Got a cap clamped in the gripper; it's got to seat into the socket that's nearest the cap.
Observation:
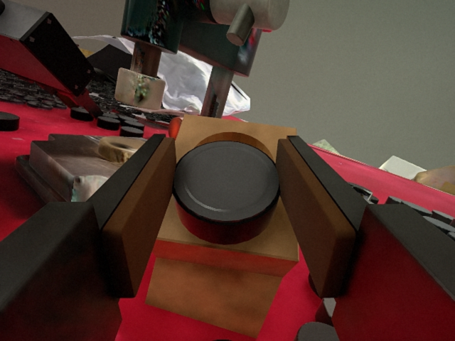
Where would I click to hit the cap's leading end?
(225, 201)

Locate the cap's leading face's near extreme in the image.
(221, 246)

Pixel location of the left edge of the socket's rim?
(188, 160)

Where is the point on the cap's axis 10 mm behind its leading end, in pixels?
(226, 183)

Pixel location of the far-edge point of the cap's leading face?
(228, 166)

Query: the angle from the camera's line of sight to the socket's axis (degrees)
36°

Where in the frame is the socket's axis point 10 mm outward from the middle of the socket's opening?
(232, 149)

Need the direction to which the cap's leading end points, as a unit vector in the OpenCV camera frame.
[-0.02, 0.68, 0.74]

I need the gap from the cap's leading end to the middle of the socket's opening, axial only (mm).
10.1 mm

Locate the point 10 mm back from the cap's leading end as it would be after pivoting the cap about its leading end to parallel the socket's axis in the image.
(226, 187)

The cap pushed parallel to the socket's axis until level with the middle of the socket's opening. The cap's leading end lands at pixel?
(225, 213)

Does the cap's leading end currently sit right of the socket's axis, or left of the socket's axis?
Left

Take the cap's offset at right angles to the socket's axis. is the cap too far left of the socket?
yes

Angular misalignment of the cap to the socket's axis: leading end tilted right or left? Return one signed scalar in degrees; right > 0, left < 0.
1

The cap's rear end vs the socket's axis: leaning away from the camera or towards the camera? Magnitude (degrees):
Away, 8°

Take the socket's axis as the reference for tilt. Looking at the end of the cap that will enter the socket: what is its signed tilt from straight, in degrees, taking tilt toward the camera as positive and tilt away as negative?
8°

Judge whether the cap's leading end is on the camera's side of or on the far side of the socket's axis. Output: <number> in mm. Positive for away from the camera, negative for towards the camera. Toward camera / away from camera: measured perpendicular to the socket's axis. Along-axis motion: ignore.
-23.9

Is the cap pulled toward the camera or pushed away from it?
pulled
